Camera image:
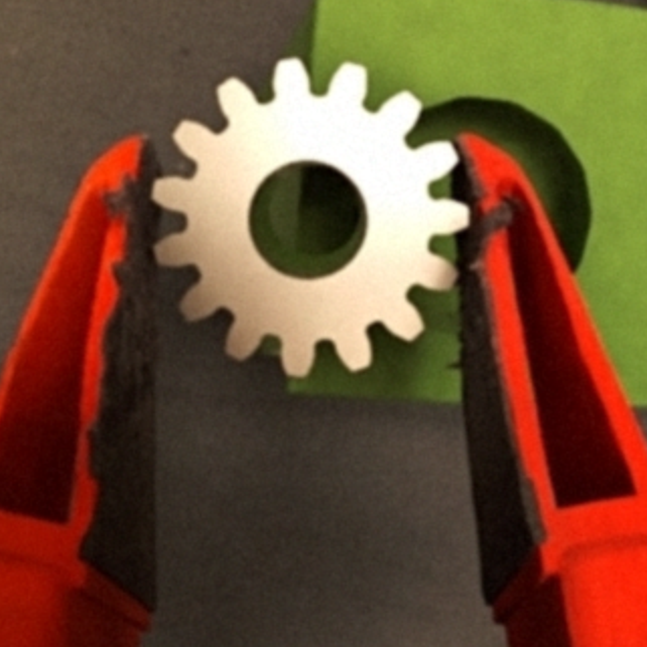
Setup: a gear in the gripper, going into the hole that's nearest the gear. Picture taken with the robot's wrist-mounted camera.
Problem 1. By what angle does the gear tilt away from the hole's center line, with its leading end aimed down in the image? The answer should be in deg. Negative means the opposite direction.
7

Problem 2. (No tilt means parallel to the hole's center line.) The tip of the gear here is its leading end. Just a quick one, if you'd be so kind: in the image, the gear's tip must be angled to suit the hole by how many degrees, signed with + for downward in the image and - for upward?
-7°

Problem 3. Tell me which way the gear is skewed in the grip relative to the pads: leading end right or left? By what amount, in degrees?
0°

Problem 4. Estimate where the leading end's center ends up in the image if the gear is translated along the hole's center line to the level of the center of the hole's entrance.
[316, 201]

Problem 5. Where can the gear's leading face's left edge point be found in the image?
[186, 211]

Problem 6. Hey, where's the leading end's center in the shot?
[314, 210]

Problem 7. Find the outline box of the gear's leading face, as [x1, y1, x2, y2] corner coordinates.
[188, 82, 443, 336]

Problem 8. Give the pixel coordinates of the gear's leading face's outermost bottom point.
[316, 338]

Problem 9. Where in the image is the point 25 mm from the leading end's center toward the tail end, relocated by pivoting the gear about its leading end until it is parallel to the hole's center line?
[308, 244]

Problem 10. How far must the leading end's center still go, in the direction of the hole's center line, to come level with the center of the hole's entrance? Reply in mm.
9.0 mm

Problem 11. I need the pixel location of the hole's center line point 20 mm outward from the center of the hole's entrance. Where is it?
[499, 244]

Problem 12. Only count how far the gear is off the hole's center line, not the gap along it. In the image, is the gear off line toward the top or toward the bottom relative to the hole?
Toward the top

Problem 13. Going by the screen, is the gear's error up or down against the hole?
The error is up on the screen.

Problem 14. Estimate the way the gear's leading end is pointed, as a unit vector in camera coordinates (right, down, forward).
[-0.04, -0.02, 1.00]
